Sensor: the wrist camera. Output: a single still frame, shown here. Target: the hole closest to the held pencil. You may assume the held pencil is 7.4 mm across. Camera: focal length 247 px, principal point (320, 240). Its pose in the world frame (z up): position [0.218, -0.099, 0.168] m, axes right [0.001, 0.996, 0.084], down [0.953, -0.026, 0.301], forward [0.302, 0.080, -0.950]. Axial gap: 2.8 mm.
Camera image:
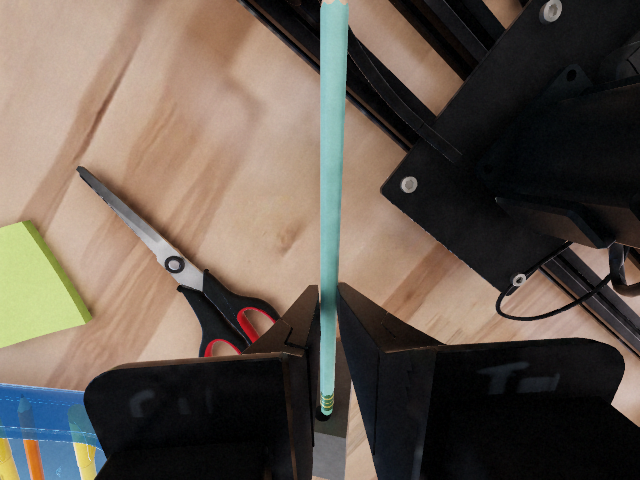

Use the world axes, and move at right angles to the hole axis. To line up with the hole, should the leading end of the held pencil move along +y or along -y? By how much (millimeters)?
2.2 mm -y
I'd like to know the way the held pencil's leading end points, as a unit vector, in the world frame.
[0.99, 0.01, -0.15]
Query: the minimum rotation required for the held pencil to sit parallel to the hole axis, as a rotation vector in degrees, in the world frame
[0, -9, -1]
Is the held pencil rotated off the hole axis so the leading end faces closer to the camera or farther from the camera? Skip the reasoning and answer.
Farther
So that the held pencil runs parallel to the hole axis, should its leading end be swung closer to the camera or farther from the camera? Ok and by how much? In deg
8.7° closer
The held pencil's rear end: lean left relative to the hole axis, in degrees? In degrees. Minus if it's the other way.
-0.3
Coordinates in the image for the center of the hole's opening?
(322, 413)
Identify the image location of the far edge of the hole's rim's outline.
(322, 404)
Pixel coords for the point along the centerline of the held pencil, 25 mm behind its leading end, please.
(327, 382)
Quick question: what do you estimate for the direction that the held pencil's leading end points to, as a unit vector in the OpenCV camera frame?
[0.00, 0.90, 0.44]
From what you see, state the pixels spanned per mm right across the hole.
1.7
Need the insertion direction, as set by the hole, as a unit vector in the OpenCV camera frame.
[0.00, 0.95, 0.30]
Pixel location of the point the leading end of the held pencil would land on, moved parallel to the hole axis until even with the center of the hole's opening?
(326, 413)
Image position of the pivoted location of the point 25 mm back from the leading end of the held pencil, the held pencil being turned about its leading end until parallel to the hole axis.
(327, 375)
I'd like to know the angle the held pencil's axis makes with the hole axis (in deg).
8.7
